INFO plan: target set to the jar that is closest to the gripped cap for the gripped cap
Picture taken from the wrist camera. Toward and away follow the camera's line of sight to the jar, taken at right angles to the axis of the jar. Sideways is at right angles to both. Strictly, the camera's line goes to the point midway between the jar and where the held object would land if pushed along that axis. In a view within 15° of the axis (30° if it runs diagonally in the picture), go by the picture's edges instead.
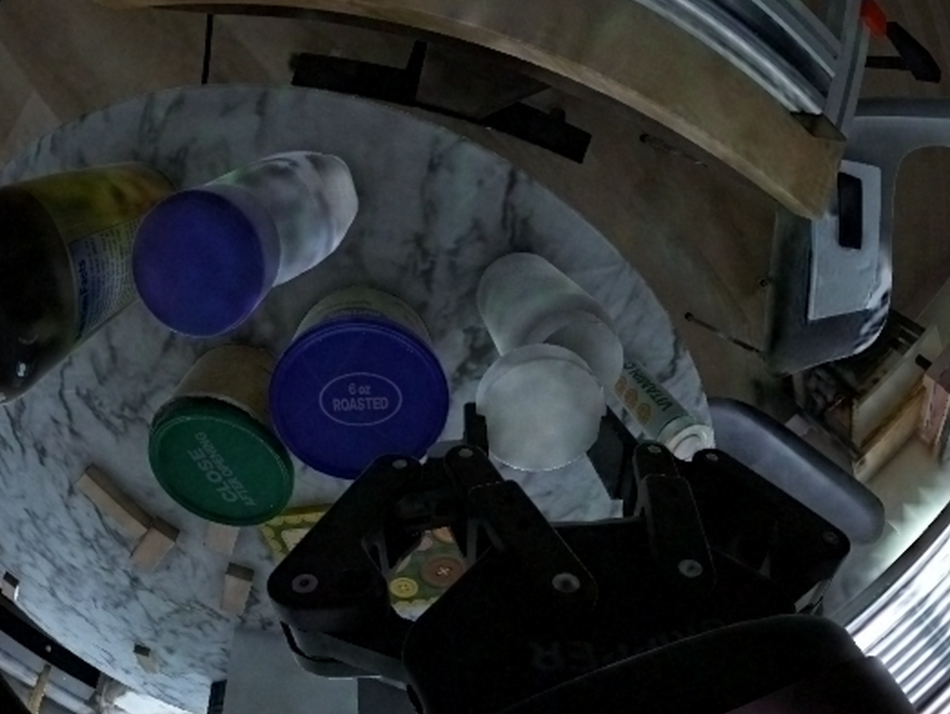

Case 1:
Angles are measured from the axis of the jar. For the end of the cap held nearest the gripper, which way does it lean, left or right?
left

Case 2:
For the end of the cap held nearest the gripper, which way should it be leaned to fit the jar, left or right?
right

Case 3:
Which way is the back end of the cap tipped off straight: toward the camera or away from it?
The back end is tipped toward the camera.

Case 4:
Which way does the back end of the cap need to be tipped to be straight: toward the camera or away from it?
The back end needs to be tipped away from the camera.

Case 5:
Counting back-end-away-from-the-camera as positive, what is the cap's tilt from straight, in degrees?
-9 degrees

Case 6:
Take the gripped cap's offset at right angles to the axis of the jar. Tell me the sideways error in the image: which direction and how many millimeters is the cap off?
Left, 20 mm

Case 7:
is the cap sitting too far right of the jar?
no

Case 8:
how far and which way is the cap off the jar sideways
20 mm left
